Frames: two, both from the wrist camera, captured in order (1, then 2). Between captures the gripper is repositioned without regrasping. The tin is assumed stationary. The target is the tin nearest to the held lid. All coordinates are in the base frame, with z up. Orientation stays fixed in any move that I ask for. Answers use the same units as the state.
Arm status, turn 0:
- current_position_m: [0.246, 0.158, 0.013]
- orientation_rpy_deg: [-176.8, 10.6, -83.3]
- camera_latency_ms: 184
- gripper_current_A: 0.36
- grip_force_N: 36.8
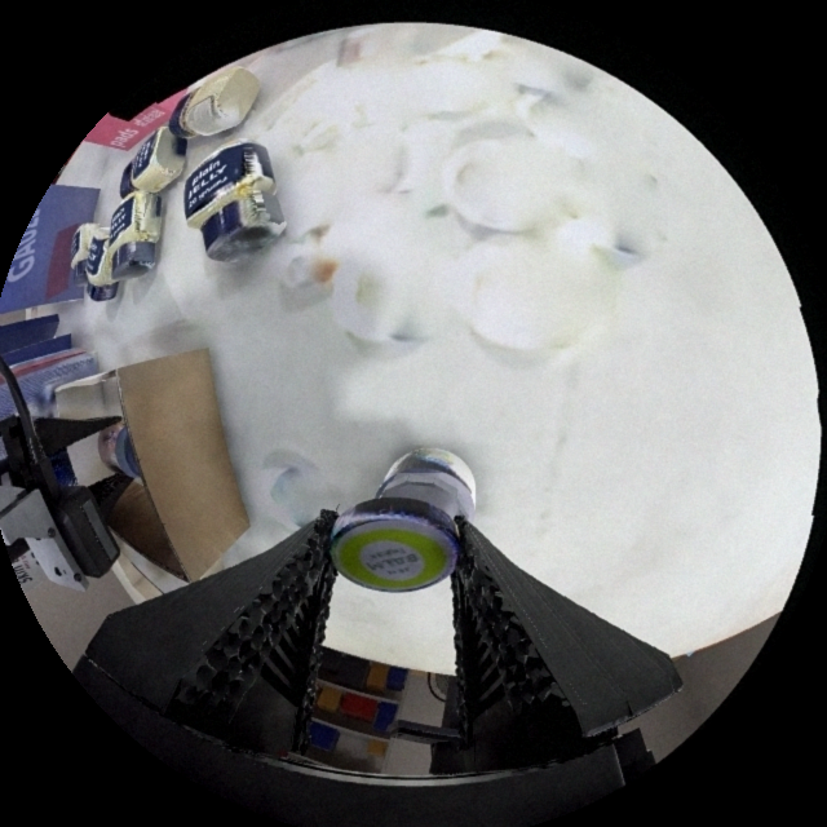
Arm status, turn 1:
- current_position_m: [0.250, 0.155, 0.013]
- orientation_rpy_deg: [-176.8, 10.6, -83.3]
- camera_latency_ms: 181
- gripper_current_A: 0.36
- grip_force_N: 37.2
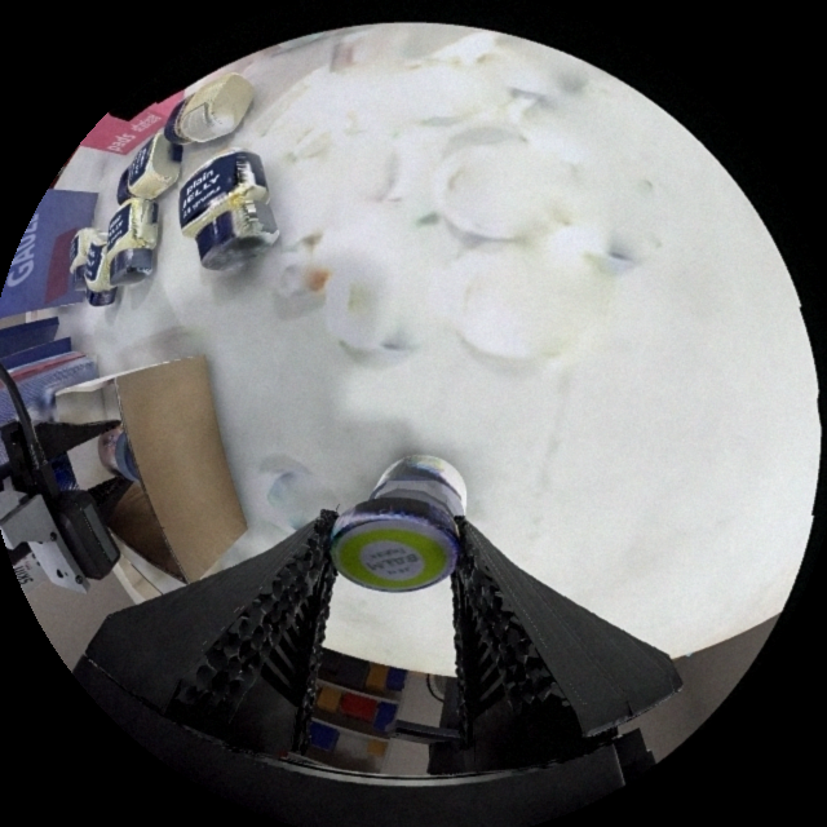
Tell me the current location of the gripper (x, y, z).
[0.250, 0.155, 0.013]

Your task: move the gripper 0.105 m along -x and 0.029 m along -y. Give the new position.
[0.145, 0.126, 0.013]

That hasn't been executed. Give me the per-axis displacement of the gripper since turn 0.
[0.004, -0.003, 0.000]
